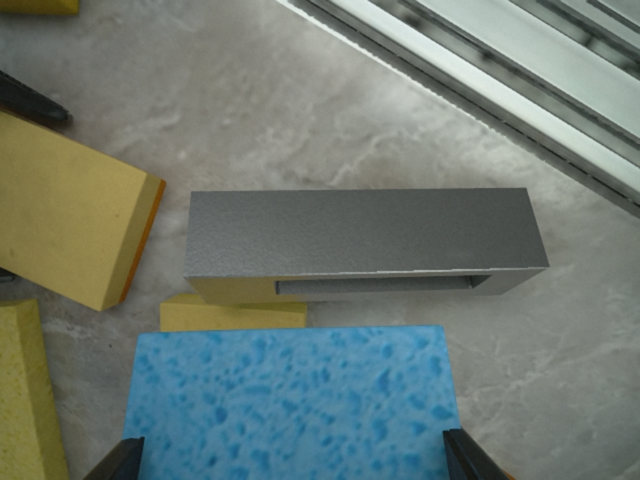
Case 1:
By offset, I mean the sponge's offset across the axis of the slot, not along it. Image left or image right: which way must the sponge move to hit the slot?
Image right
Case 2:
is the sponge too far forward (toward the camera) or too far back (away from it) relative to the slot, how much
too far forward, 36.3 mm
